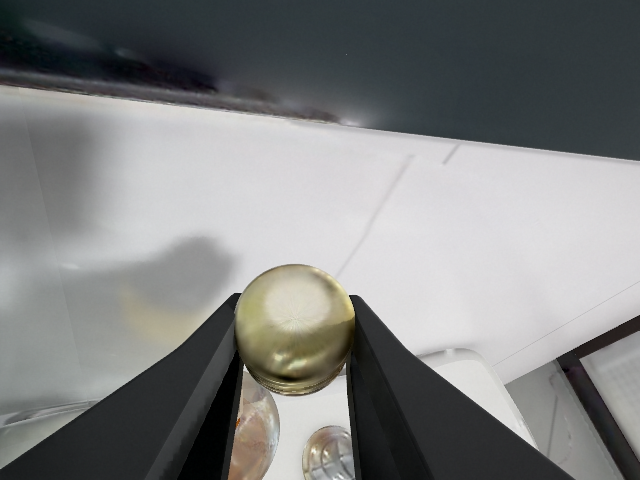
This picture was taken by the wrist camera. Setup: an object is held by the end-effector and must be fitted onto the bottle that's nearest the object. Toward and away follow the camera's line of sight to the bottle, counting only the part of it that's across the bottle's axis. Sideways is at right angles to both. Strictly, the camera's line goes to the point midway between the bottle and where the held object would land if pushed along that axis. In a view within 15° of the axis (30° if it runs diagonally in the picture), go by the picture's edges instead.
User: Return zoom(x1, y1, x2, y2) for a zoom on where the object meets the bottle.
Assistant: zoom(80, 190, 370, 480)
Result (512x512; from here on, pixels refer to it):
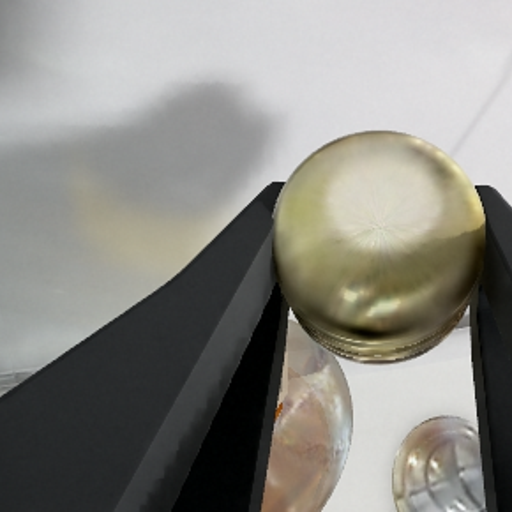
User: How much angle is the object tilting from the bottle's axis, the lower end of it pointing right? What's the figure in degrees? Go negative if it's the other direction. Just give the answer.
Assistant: 9
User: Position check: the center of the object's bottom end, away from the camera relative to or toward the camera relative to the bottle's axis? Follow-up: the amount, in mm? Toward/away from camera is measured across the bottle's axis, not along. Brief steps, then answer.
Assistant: Lower end at (380, 264), bottle at (241, 374)
Gap along the axis ≈ 83.0 mm
Pushed straight on, it lands at (275, 412)
Its miss has a component of 14.2 px toward the camera
Scale that way ≈ 4.52 px/mm
Offset = 14.2 / 4.52 = 3.1 mm
Answer: toward, 3.1 mm
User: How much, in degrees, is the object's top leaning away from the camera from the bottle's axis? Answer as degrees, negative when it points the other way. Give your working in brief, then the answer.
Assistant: Lower end at (380, 264)
10 mm back along its center line: (381, 247)
If it were straight, that would be at (401, 234)
The difference has a component of 18.5 px toward the camera
At about 6.3 px/mm, that's 18.5 / 6.3 = 2.9 mm
Its top leans asin(2.9 / 10) = 17° that way, so its lower end points away from the camera
Answer: -17
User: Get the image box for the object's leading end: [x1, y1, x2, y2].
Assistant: [283, 173, 475, 365]
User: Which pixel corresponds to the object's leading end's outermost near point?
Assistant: (333, 354)
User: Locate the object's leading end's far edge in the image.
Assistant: (422, 182)
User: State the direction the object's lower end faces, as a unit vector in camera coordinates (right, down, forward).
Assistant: [-0.07, 0.44, 0.89]
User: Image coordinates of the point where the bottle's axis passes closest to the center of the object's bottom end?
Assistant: (326, 209)
